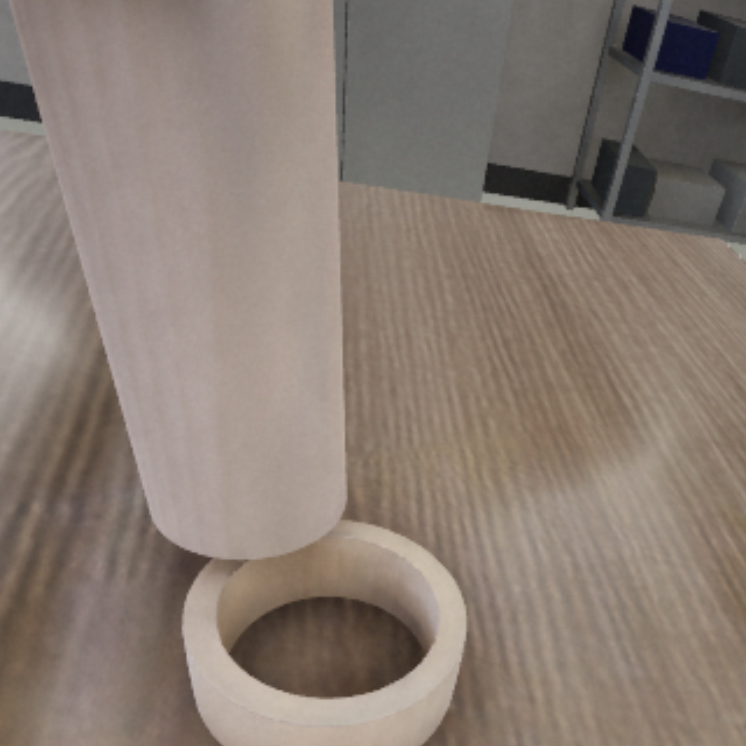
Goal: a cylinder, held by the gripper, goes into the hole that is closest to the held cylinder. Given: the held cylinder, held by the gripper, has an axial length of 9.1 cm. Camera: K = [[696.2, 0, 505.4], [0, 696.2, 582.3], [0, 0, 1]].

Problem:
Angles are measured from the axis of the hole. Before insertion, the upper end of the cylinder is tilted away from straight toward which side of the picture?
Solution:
Left
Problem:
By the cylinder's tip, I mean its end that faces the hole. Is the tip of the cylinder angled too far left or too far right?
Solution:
Too far right
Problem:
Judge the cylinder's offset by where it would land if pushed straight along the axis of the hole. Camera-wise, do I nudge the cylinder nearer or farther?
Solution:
nearer
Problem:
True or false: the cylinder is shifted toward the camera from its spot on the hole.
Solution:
False
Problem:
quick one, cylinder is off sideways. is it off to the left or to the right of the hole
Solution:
to the left
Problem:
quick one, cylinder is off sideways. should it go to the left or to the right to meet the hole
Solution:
to the right
